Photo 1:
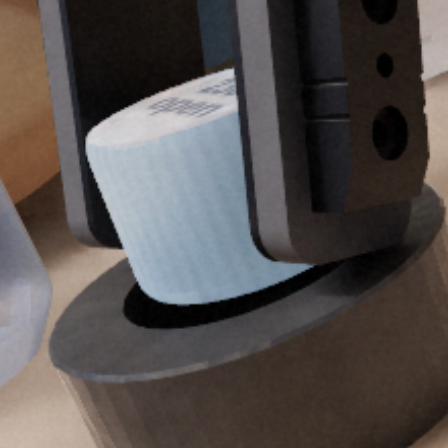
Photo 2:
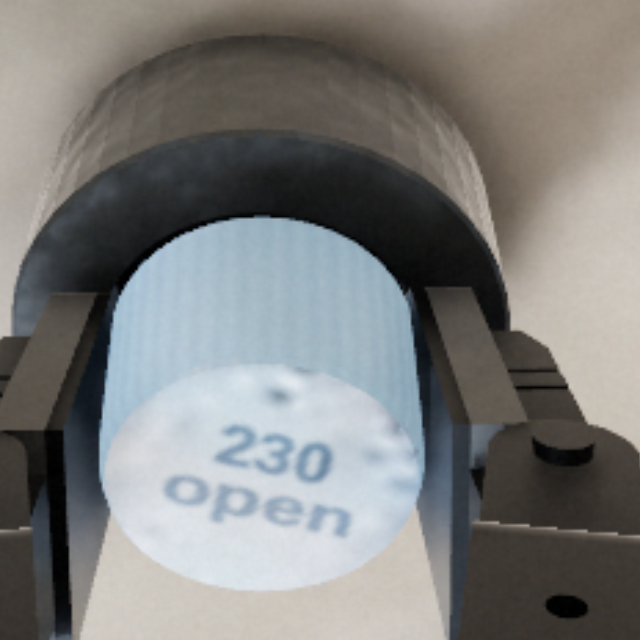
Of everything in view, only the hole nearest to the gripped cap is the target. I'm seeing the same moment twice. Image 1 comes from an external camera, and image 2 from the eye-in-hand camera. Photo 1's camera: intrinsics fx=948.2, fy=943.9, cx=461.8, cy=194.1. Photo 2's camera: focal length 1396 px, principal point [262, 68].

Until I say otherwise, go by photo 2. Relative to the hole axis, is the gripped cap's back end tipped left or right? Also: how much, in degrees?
right, 1°

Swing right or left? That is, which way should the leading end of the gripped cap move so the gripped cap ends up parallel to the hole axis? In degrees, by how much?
right, 1°

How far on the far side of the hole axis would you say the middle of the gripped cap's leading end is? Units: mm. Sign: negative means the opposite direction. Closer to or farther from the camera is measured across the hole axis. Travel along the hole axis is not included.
-2.2

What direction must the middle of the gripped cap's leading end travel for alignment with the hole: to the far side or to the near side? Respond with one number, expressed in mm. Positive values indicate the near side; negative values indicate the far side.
-2.2
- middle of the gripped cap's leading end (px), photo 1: [259, 243]
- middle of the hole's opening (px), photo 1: [249, 258]
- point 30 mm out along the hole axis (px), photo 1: [168, 57]
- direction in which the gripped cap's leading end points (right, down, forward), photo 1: [0.27, 0.89, 0.36]
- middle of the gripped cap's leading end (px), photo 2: [262, 335]
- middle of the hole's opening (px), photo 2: [260, 343]
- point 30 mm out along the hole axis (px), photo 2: [254, 551]
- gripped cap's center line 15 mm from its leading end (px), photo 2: [261, 431]
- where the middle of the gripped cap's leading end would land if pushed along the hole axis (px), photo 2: [262, 328]
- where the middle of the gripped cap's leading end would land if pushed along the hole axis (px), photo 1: [262, 250]
